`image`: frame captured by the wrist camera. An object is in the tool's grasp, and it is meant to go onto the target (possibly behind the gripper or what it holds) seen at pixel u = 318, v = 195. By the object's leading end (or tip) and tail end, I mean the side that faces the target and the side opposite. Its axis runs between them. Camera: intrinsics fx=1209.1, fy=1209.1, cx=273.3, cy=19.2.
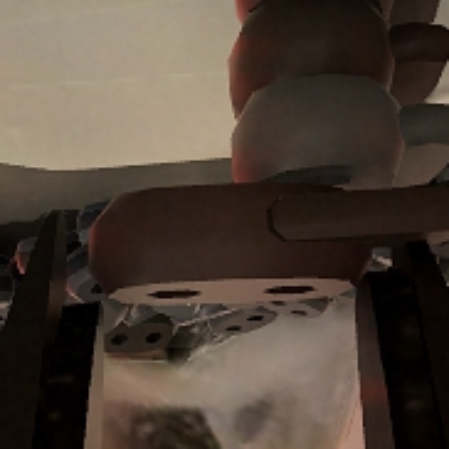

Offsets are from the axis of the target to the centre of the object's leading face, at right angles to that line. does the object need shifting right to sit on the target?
yes
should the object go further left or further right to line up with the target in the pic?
further right
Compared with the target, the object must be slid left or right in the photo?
Right
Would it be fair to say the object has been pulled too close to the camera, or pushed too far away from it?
pulled
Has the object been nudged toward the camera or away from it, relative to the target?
Toward it
